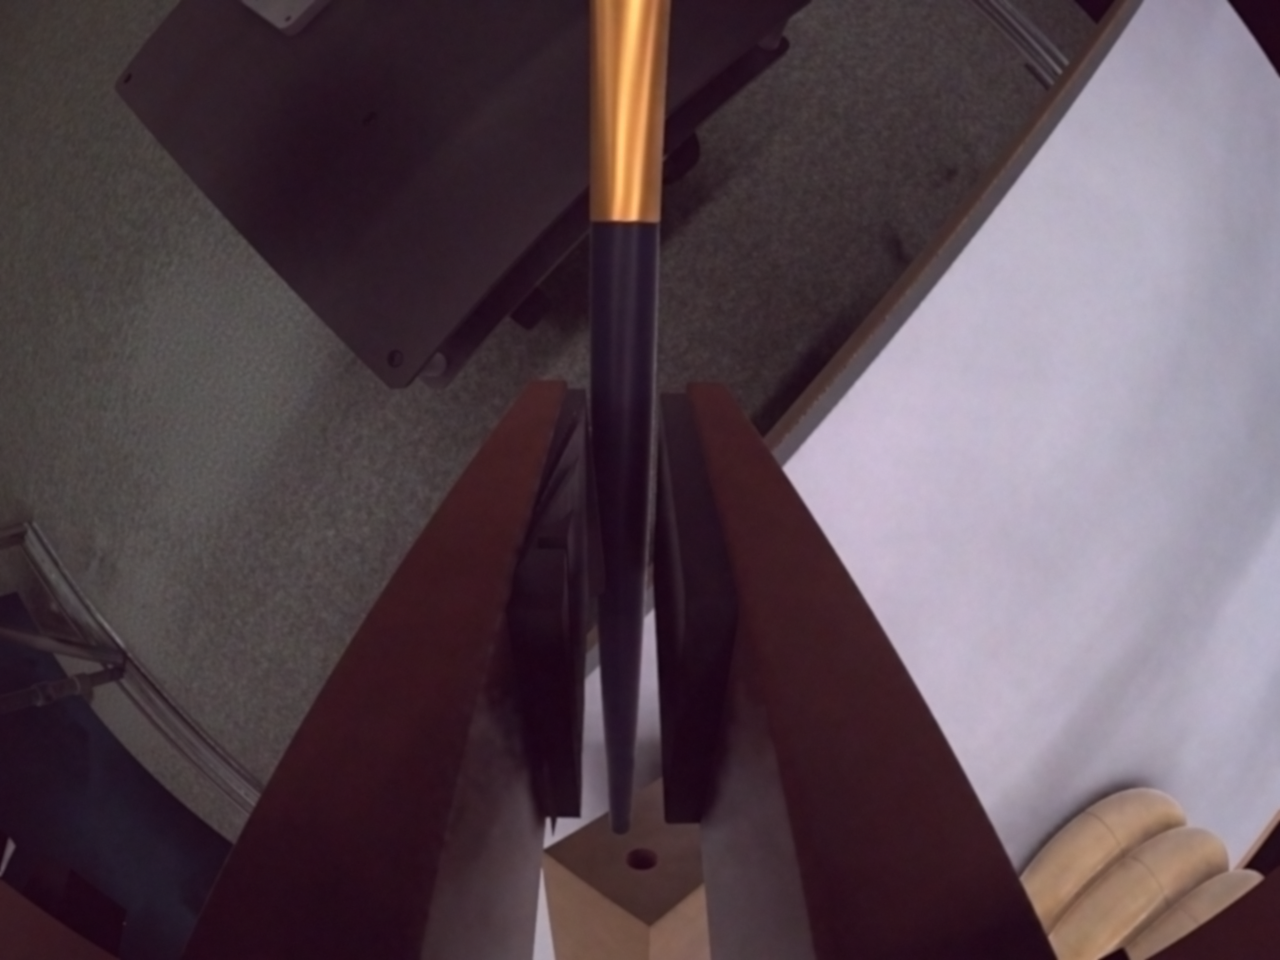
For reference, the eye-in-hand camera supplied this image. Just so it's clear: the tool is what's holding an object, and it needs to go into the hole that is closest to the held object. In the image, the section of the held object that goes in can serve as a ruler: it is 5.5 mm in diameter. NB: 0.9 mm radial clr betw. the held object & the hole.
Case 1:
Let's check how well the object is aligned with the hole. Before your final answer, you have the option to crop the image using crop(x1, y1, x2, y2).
crop(470, 710, 720, 960)
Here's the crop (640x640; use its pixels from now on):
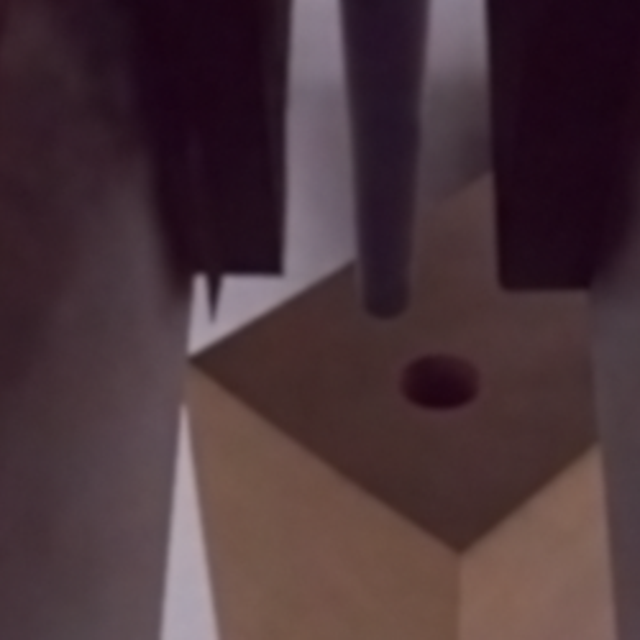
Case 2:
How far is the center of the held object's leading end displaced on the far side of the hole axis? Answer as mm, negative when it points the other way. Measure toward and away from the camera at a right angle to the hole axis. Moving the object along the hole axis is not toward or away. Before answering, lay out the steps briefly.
Leading end at [385, 307], hole at [440, 381]
Gap along the axis ≈ 12.4 mm
Pushed straight in, it lands at [387, 409]
Its miss has a component of 27.6 px toward the camera
Scale that way ≈ 7.87 px/mm
Offset = 27.6 / 7.87 = 3.5 mm
=> -3.5
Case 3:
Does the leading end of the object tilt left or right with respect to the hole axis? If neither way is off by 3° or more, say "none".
none
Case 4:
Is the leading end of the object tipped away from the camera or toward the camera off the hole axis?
Away
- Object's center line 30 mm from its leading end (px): [384, 86]
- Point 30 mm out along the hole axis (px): [442, 112]
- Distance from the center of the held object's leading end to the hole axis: 5.7 mm
